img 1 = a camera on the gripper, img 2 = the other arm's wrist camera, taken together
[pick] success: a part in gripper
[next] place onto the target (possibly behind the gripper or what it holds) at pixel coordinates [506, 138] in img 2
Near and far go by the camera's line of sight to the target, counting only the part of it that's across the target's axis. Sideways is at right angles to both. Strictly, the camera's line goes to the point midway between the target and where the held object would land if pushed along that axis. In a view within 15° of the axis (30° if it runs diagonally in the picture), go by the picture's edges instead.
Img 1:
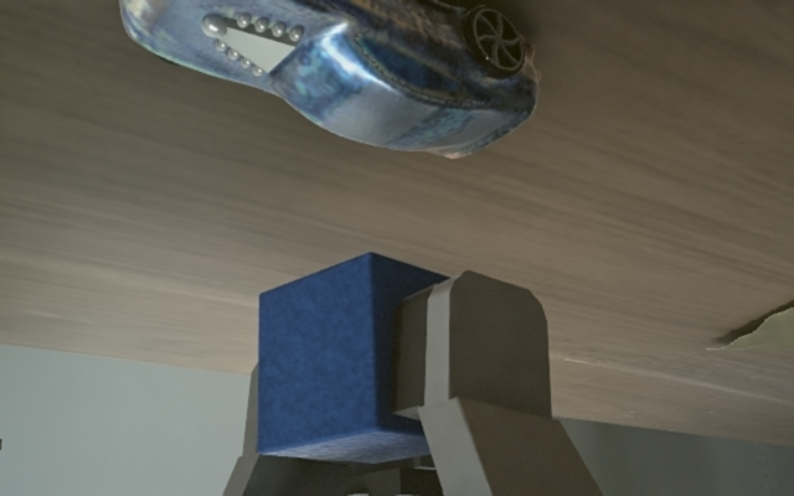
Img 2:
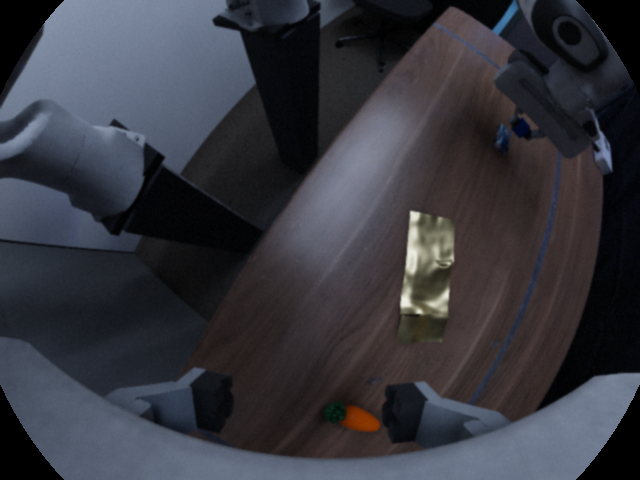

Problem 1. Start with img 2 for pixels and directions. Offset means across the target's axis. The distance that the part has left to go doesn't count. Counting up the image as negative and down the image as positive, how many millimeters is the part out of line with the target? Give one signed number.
-0.6 mm

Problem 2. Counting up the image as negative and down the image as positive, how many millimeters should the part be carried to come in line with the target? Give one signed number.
+0.6 mm

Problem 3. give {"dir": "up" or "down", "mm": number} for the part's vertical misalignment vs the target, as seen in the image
{"dir": "up", "mm": 0.6}

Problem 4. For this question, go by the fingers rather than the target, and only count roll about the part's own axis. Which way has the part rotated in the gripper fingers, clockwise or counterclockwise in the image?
Clockwise

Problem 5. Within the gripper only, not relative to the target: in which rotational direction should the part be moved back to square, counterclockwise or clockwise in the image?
Counterclockwise

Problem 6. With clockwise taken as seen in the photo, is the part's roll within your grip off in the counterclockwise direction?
No

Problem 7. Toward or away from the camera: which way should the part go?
Toward the camera

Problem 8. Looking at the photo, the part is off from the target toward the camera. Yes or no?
No
